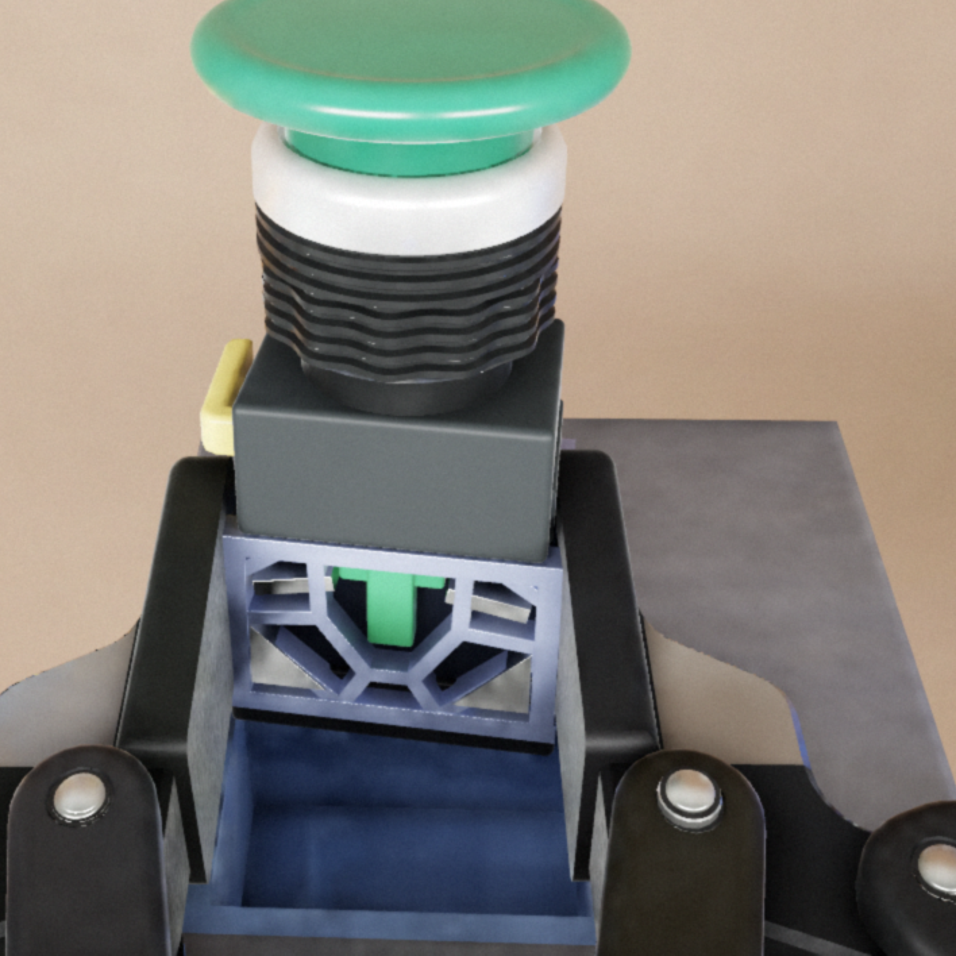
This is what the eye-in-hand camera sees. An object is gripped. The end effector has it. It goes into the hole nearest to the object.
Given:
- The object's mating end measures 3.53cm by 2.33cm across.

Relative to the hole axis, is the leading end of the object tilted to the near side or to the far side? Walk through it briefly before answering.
If it were straight, the object would be seen about 40° from end-on
It's seen about 48° from end-on
Its tail end leans 48 - 40 = 8° to the far side, so its leading end points to the near side
Final answer: Near side
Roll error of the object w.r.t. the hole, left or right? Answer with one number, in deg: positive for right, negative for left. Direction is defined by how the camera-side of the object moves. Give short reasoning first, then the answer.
Across its leading end, its midline runs from x=253, y=654 to x=558, y=688
Matched to the hole, that would run from x=250, y=666 to x=558, y=676
So it's rolled about 6° left
Final answer: -6
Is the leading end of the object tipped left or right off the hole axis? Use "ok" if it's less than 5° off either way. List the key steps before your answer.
Leading end at x=403, y=671
50 mm back along its center line: x=407, y=280
If it were straight, that would be at x=395, y=317
The difference has a component of 12.7 px right
At about 10.38 px/mm, that's 12.7 / 10.38 = 1.2 mm
Its tail end leans asin(1.2 / 50) = 1° that way, so its leading end points left
Final answer: ok
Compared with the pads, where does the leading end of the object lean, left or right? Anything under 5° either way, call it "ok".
ok
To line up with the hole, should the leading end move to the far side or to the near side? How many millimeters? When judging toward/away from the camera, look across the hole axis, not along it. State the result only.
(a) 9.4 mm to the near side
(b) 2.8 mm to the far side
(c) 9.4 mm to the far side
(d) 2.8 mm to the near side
a
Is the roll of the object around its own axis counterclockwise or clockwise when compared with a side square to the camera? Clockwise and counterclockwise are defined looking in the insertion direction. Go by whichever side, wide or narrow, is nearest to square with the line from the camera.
Clockwise
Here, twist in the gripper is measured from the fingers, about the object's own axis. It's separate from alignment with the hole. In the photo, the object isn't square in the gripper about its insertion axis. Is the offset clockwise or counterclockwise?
Clockwise
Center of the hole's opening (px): x=406, y=792
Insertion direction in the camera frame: [0.03, 0.82, 0.56]
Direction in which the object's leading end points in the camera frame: [0.00, 0.89, 0.45]
